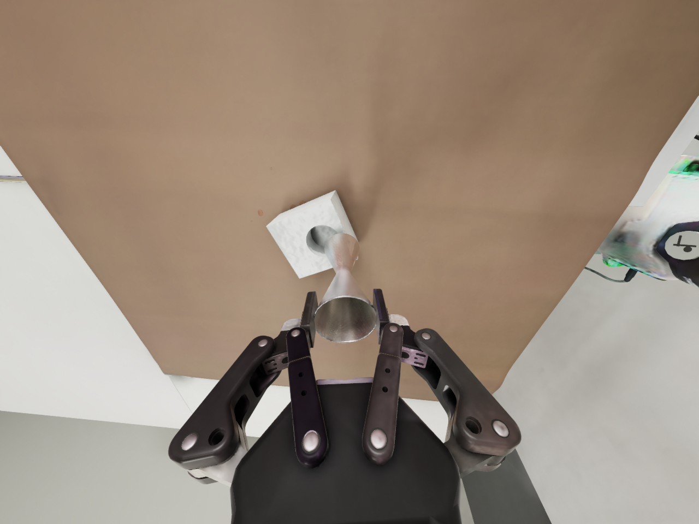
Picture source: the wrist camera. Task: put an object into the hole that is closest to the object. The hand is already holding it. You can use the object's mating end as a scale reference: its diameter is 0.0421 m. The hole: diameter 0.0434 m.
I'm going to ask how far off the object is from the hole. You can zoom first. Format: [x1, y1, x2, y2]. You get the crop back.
[270, 180, 430, 340]
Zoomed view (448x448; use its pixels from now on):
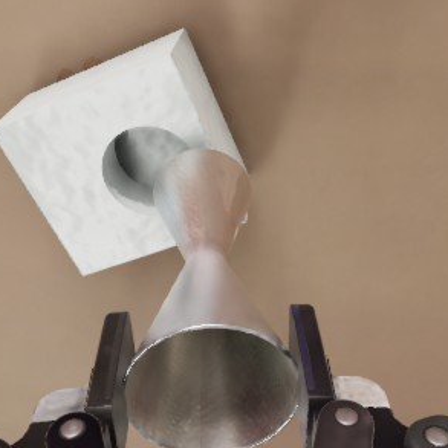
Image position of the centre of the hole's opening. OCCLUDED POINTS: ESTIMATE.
(150, 172)
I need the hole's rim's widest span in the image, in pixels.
99
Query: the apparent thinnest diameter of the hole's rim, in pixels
87
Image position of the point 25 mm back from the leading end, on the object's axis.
(204, 222)
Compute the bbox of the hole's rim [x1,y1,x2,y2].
[101, 126, 199, 215]
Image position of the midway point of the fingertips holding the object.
(211, 330)
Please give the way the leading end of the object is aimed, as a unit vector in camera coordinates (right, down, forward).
[-0.05, -0.51, 0.86]
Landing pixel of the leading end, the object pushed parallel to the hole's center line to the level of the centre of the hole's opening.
(204, 184)
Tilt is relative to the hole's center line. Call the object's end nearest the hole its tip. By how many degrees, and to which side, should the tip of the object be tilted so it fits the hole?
6° to the right
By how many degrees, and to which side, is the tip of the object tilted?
6° to the left
